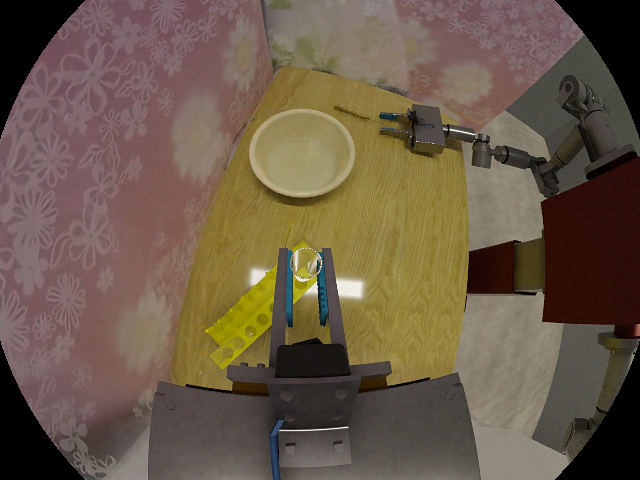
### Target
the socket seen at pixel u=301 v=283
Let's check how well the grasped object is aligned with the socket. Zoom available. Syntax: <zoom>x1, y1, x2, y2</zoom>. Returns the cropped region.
<zoom>250, 240, 350, 340</zoom>
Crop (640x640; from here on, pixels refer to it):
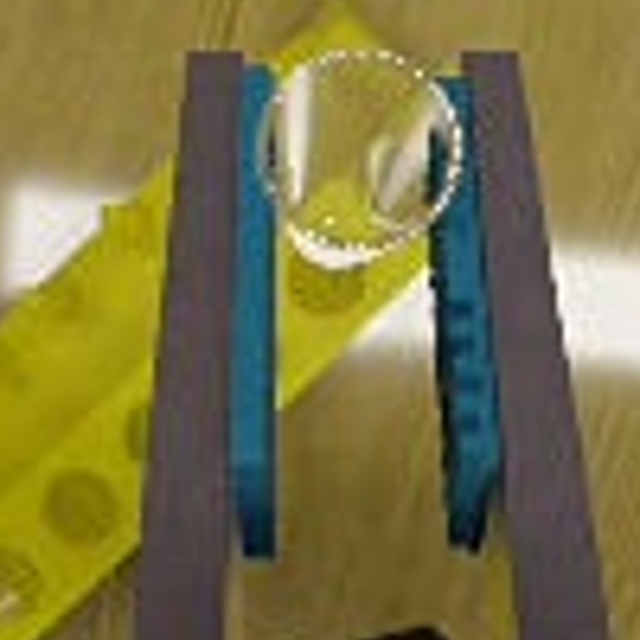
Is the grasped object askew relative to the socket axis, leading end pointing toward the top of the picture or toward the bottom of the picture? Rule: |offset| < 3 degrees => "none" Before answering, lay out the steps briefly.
Leading end at (335, 223)
50 mm back along its center line: (338, 212)
If it were straight, that would be at (340, 213)
The difference has a component of 0.5 px toward the top of the picture
At about 5.68 px/mm, that's 0.5 / 5.68 = 0.1 mm
Its tail end leans asin(0.1 / 50) = 0° that way
Answer: none
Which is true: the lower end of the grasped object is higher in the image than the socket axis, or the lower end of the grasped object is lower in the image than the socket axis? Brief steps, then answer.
Leading end at (335, 223), socket at (326, 276)
Gap along the axis ≈ 96.5 mm
Pushed straight in, it lands at (329, 235)
Its miss has a component of 41.2 px toward the top of the picture
Scale that way ≈ 3.64 px/mm
Offset = 41.2 / 3.64 = 11.3 mm
Answer: Higher
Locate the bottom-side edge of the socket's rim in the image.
(326, 316)
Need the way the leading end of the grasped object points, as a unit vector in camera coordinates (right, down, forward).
[-0.09, 0.19, 0.98]
